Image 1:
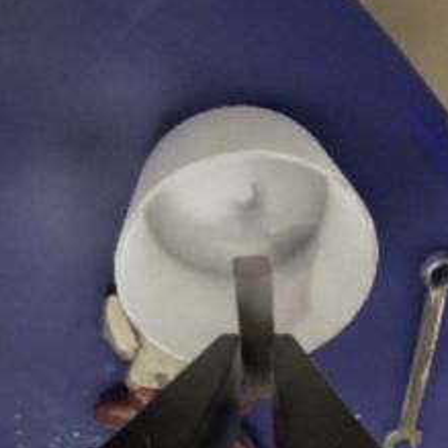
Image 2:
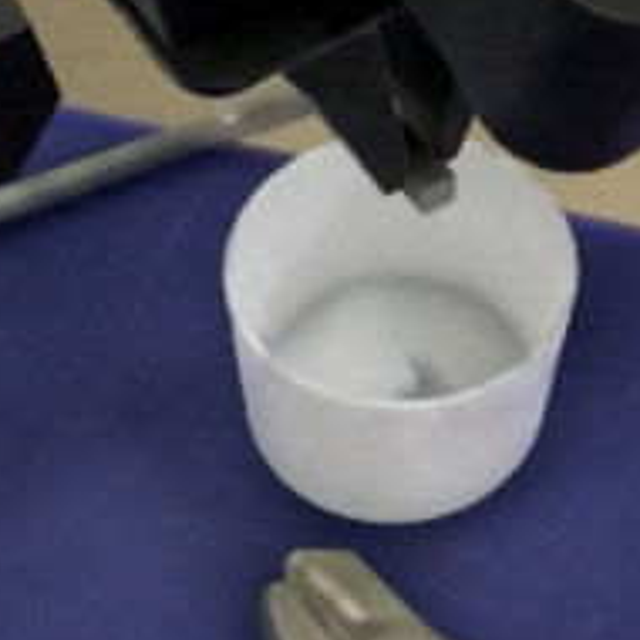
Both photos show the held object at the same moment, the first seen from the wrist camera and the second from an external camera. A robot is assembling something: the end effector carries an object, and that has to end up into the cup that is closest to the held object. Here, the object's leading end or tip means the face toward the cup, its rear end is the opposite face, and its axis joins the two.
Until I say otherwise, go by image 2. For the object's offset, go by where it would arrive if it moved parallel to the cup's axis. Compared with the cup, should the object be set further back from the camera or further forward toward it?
Further forward
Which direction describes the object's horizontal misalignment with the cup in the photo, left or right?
Left
